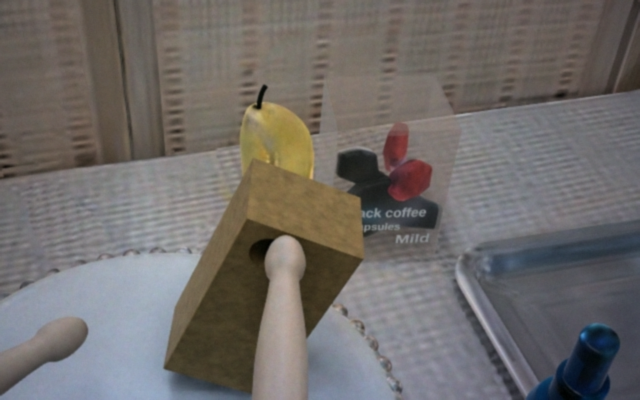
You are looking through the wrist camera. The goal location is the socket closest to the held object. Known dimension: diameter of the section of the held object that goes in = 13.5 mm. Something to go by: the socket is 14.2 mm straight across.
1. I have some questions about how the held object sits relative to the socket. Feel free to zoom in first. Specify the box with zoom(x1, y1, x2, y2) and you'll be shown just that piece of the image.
zoom(200, 150, 410, 360)
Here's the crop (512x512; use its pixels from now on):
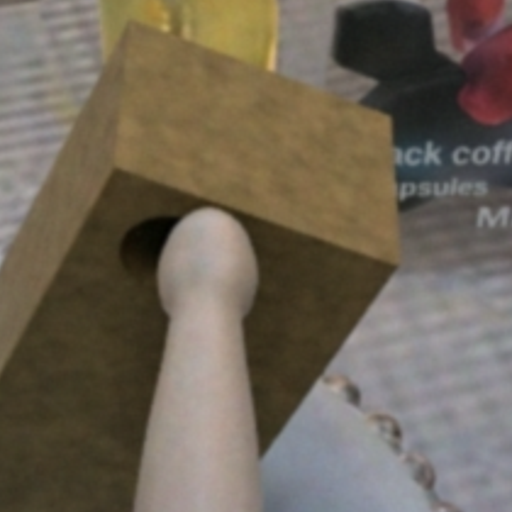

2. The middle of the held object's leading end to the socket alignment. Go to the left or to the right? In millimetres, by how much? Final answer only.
left, 5.4 mm

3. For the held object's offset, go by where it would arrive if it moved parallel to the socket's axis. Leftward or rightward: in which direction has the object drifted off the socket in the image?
Rightward

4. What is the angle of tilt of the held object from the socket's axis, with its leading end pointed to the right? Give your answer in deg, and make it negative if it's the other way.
0

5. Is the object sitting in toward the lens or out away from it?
in

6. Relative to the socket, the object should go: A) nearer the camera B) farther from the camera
B

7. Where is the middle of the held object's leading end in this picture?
(209, 221)

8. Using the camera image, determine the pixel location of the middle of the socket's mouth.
(169, 253)

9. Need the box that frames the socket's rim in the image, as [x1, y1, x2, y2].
[119, 216, 219, 289]

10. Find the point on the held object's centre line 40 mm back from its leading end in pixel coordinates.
(201, 442)

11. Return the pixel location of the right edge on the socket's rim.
(219, 256)

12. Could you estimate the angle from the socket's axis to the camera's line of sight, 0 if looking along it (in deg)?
44°

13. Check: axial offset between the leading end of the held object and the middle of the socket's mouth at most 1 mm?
yes

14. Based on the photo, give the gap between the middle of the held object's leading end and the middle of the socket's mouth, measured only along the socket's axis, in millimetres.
0.7 mm
